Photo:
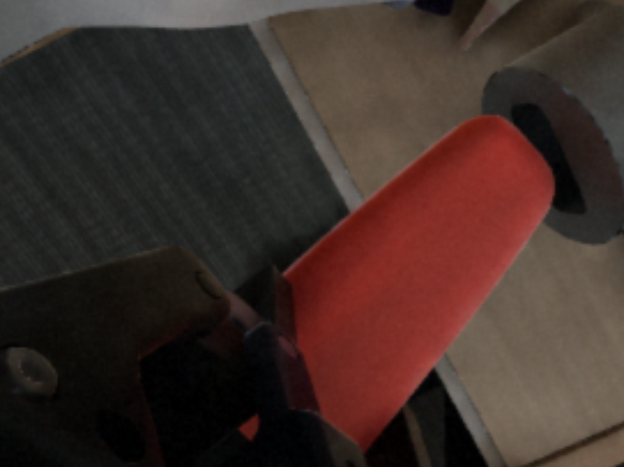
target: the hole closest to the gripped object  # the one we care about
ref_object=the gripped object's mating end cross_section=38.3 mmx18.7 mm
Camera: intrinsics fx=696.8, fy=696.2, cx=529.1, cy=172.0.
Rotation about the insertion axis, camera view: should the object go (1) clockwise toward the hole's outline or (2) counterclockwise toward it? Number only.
1
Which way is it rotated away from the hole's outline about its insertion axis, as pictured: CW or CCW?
CCW
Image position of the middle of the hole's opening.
[547, 160]
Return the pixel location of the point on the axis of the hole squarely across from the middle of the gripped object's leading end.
[530, 172]
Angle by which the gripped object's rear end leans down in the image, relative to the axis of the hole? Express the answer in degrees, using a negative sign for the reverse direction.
12
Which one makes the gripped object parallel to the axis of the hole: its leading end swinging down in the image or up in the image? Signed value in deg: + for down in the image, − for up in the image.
12
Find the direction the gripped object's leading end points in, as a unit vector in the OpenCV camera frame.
[0.58, -0.65, 0.49]
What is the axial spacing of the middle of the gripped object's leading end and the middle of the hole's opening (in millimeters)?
8 mm
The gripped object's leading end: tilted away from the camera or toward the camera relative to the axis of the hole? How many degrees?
away, 1°
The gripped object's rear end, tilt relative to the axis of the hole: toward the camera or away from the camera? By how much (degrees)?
toward, 1°
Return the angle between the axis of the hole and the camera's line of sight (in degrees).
59°
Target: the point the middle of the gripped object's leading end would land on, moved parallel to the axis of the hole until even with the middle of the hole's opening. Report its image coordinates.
[540, 132]
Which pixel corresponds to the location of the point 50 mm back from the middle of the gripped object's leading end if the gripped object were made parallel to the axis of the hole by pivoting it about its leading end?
[387, 233]
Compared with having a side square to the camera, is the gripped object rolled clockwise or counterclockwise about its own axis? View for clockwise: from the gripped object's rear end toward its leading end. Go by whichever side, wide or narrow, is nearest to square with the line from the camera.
clockwise
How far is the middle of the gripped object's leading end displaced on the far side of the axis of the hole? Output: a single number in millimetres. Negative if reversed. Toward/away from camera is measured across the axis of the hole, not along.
-6
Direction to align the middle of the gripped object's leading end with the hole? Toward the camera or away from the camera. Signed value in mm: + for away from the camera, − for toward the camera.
6
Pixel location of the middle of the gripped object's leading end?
[522, 144]
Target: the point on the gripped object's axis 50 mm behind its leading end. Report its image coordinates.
[413, 262]
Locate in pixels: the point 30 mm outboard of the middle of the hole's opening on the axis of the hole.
[475, 209]
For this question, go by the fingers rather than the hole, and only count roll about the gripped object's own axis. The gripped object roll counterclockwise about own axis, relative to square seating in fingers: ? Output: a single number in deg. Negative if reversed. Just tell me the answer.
15
